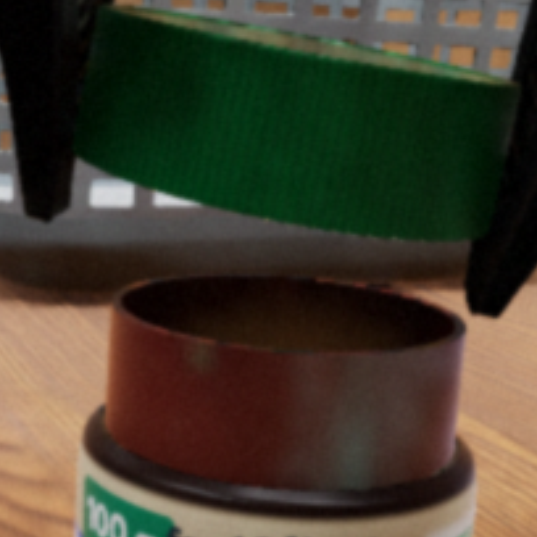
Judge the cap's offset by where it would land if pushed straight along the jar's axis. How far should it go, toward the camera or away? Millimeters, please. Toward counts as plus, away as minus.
-3.4 mm

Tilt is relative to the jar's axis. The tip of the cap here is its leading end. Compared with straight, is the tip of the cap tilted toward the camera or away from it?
The tip is tilted 2° away from the camera.

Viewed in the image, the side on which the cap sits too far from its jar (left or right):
Left

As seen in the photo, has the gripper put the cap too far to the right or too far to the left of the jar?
It has put it too far to the left.

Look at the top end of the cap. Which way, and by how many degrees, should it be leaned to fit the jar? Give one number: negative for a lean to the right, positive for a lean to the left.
+8°

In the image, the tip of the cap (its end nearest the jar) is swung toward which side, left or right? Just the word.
left
